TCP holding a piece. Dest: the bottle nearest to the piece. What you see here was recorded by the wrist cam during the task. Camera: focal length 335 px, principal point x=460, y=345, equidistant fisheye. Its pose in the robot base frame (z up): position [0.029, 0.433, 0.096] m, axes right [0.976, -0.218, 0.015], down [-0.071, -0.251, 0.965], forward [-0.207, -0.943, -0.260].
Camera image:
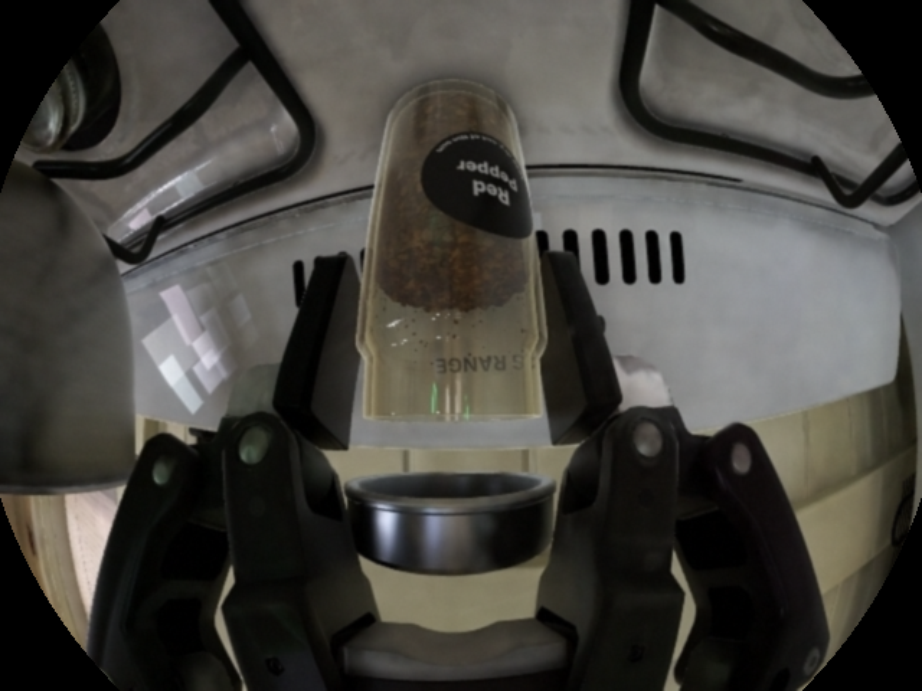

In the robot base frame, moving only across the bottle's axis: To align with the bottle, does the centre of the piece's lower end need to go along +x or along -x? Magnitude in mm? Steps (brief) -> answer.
Move right ≈ 0.8 mm, along [0.97, -0.25, 0.00]
Move farther from the camera ≈ -0.9 mm, along [-0.25, -0.97, 0.00]
x: 0.8 × 0.97 + -0.9 × -0.25 = 1.0 mm
Answer: 1.0 mm +x
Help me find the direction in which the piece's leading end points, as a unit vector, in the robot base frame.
[-0.01, -0.01, -1.00]
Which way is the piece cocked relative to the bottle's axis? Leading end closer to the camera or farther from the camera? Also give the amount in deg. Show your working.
If it were straight, the piece would be seen about 98° from end-on
It's seen about 97° from end-on
Its rear end leans 98 - 97 = 1° closer to the camera, so its leading end points farther from the camera
Answer: 1° farther
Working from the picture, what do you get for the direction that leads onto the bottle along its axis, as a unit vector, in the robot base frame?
[0.00, 0.00, -1.00]
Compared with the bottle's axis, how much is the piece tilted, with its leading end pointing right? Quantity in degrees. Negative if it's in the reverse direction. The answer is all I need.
0
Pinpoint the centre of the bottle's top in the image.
x=452, y=419
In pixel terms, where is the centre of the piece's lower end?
x=449, y=481
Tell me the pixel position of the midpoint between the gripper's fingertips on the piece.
x=447, y=276
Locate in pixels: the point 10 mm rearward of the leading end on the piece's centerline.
x=450, y=524
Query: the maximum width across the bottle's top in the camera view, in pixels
179
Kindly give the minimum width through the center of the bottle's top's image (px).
8
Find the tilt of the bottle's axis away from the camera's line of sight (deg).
88
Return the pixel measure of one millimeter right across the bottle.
4.6
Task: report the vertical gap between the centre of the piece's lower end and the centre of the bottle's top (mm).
13.8
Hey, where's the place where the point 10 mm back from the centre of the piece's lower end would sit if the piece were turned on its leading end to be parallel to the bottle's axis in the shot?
x=450, y=524
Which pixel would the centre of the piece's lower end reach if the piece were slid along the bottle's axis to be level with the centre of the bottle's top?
x=449, y=420
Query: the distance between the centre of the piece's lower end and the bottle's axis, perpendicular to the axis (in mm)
1.2
